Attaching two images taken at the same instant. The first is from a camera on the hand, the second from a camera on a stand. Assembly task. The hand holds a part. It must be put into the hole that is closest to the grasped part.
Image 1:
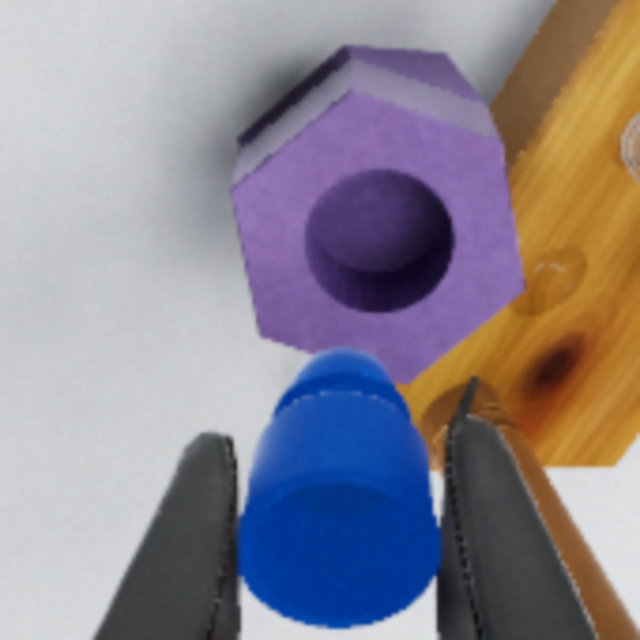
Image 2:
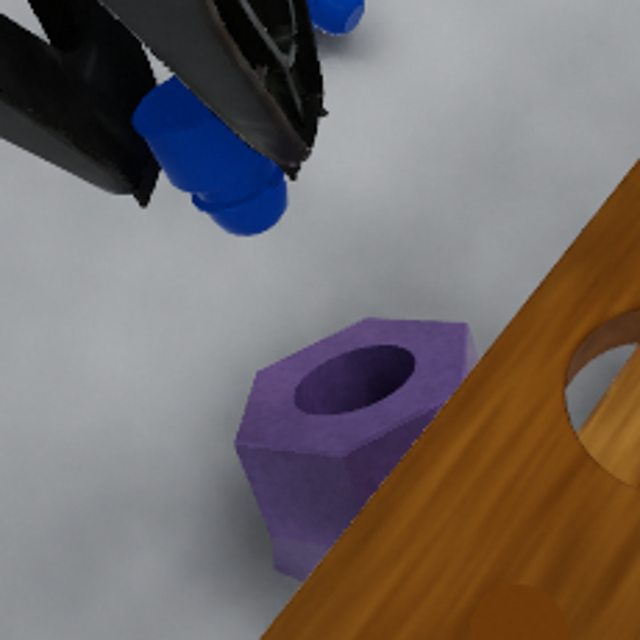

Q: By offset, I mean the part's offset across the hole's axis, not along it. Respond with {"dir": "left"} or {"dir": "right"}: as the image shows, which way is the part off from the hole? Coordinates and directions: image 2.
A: {"dir": "left"}
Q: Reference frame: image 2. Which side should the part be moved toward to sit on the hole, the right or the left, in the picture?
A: right
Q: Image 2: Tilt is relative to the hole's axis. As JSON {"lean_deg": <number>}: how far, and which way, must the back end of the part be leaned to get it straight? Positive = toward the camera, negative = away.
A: {"lean_deg": -11}
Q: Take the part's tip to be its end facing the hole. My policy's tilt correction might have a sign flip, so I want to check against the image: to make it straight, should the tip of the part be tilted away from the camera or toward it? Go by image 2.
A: The tip should be tilted toward the camera.
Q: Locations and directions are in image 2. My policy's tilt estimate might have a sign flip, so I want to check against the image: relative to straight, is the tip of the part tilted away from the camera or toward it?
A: The tip is tilted away from the camera.
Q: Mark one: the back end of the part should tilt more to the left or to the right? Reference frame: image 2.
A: right
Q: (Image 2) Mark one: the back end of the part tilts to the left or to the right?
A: left
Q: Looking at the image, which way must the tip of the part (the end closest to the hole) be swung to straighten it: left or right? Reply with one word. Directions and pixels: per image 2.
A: left
